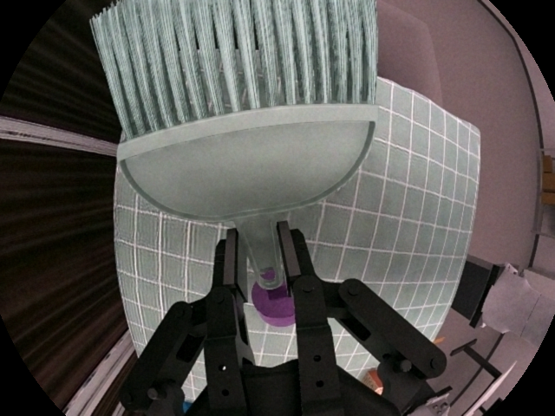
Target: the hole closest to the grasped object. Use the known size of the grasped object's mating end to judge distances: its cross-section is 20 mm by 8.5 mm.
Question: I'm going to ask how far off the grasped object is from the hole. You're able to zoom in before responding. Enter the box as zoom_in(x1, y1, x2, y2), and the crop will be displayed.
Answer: zoom_in(220, 230, 350, 360)
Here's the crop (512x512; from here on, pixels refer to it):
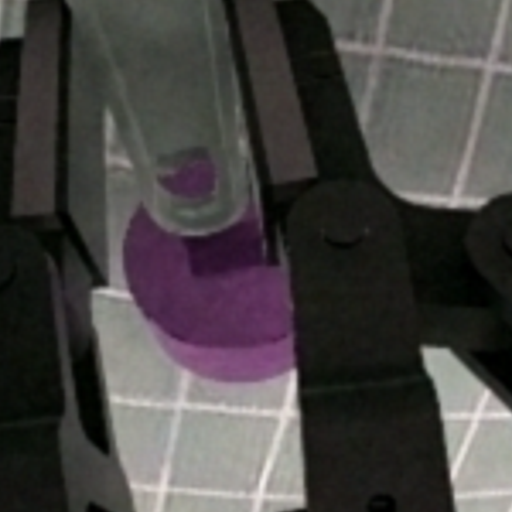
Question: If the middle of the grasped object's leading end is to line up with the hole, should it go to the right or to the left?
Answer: right
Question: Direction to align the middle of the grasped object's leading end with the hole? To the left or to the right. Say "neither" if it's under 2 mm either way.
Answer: right
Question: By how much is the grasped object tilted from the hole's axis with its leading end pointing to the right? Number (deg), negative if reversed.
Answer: -0.1
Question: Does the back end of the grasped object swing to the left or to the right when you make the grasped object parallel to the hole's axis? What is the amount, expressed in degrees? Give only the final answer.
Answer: 0.1° left
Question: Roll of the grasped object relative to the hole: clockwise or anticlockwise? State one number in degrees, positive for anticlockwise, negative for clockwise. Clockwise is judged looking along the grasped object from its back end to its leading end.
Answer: -1.3
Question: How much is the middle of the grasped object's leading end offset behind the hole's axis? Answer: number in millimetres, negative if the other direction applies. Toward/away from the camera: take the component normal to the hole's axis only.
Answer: -9
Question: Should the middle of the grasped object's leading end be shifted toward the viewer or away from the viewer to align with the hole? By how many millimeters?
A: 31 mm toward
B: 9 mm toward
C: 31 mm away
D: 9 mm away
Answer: D
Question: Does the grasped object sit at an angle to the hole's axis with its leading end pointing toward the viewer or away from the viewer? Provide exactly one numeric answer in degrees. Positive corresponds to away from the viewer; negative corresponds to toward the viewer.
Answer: -0.5
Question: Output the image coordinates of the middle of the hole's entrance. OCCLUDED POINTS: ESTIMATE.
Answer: [231, 246]
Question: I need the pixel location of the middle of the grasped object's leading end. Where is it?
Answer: [202, 219]
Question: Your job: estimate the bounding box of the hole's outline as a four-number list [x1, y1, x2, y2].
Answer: [180, 215, 285, 278]
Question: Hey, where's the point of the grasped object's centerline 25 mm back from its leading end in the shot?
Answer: [186, 155]
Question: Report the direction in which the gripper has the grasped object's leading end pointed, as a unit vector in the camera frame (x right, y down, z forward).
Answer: [0.10, 0.76, 0.64]
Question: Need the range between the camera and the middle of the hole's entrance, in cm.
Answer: 20.5 cm
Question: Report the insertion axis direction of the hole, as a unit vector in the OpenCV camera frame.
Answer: [0.10, 0.75, 0.65]
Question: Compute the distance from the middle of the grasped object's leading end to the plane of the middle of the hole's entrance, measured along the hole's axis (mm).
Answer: 35
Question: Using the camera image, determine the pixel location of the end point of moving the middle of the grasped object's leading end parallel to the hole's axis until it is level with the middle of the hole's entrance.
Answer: [220, 283]
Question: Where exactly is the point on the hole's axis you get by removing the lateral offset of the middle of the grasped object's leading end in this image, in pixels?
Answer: [216, 177]
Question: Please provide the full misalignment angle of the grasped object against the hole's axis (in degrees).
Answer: 0.5
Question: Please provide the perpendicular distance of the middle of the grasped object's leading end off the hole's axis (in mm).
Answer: 11
